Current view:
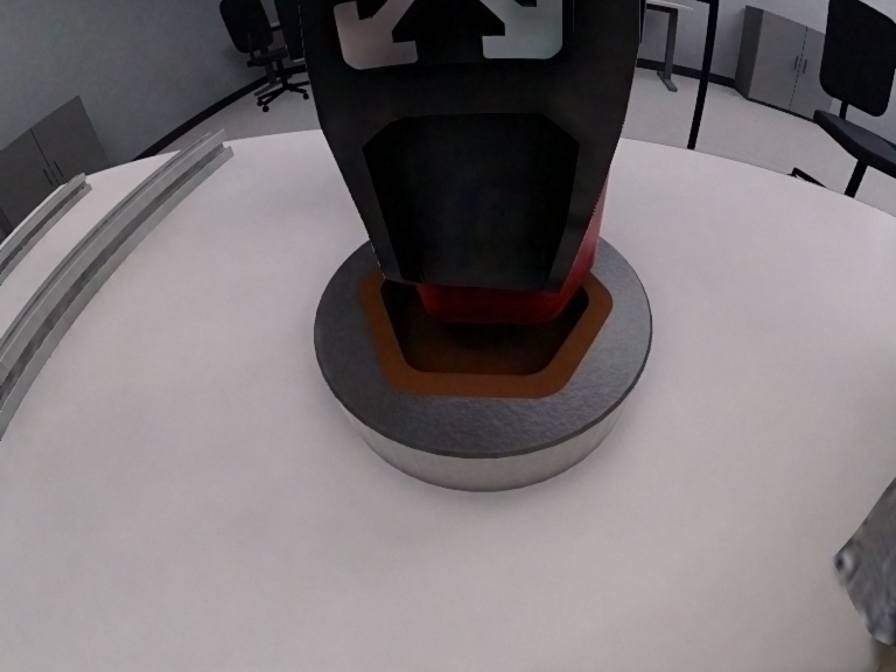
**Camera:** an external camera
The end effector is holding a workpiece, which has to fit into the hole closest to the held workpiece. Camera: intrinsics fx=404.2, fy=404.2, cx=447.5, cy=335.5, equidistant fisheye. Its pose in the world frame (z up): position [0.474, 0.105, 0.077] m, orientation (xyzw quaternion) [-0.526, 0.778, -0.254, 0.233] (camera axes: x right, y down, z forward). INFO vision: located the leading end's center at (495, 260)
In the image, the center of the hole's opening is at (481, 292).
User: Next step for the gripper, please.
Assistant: Shift the workpiece 3.2 mm left and 9.1 mm toward the camera. Then guide it straight in.
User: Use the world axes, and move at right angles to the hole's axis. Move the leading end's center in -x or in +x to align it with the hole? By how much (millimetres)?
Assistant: 7.2 mm -x
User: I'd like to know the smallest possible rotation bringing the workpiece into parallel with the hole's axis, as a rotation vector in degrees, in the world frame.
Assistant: [0, 0, 0]
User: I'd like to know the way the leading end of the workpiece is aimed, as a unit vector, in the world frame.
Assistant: [0.01, 0.00, -1.00]
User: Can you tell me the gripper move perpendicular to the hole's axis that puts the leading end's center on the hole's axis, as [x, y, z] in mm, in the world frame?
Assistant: [-7.2, 6.5, 0.0]
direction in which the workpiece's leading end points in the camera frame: [0.09, 0.63, 0.77]
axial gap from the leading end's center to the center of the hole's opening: 1.2 mm
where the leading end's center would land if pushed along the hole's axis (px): (495, 264)
